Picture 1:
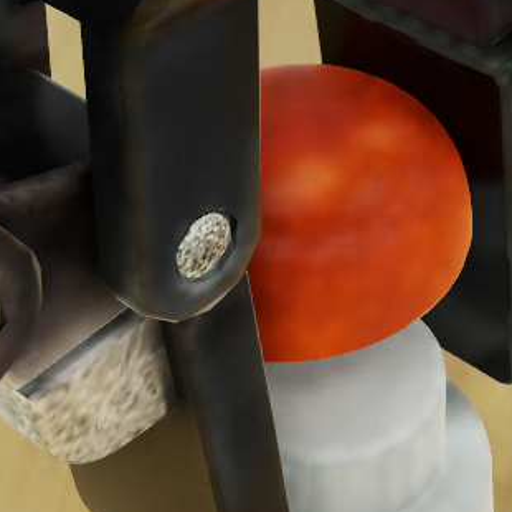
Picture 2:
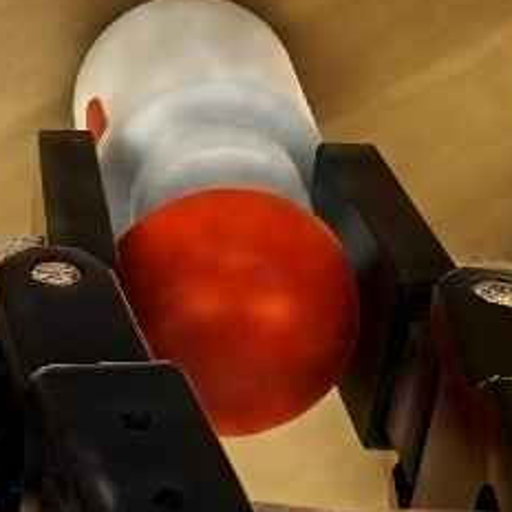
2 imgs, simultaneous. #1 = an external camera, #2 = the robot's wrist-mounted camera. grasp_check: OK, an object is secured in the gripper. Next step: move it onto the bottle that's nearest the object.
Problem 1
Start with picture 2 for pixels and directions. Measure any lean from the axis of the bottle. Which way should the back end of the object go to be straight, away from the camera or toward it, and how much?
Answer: Toward the camera, 3 degrees.
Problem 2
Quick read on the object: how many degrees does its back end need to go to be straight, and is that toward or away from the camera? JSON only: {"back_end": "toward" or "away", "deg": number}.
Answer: {"back_end": "toward", "deg": 3}
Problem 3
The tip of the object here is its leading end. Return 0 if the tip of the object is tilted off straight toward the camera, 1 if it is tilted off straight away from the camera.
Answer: 0
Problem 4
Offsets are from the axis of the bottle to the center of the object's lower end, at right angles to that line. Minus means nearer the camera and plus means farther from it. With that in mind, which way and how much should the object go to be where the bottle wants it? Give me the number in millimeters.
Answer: -2.8 mm
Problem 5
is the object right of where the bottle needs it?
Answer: no
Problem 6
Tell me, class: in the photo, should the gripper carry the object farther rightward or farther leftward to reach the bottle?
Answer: It should carry it farther rightward.
